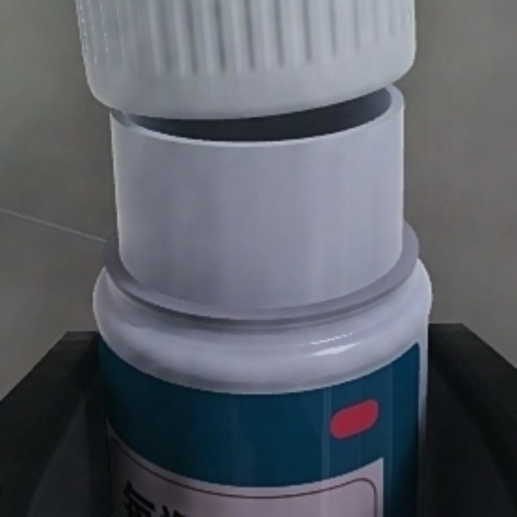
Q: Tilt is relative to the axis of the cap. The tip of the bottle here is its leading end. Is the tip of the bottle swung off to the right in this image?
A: Yes.
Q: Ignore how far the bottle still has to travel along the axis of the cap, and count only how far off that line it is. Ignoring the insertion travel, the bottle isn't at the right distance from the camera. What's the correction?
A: Move it farther from the camera.
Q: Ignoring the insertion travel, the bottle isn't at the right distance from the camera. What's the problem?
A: It's too close to the camera.
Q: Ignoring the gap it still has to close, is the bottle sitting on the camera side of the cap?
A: Yes
